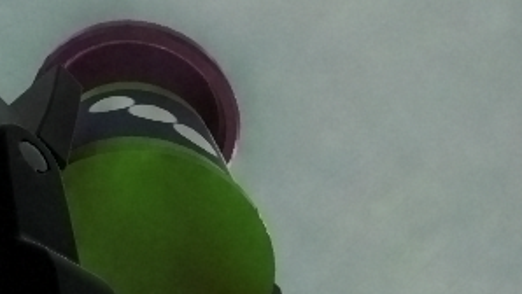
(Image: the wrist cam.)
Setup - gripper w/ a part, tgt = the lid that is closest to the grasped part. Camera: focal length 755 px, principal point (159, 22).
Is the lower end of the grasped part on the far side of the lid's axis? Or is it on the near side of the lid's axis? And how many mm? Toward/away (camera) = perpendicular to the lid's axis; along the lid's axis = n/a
Far side, 4.5 mm

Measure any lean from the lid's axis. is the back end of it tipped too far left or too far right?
right

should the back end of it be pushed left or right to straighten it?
left

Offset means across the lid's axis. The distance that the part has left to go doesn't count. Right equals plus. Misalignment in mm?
0.9 mm

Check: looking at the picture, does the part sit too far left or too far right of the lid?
Too far right

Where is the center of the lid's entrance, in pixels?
(133, 125)

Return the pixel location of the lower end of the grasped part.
(132, 152)

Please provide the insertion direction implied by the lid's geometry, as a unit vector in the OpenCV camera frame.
[0.03, -0.27, 0.96]

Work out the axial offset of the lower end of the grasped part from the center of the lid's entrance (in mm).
4.9 mm

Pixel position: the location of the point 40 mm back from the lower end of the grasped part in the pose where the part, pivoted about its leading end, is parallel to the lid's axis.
(117, 248)

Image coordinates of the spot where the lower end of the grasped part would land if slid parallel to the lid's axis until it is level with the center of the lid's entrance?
(133, 143)
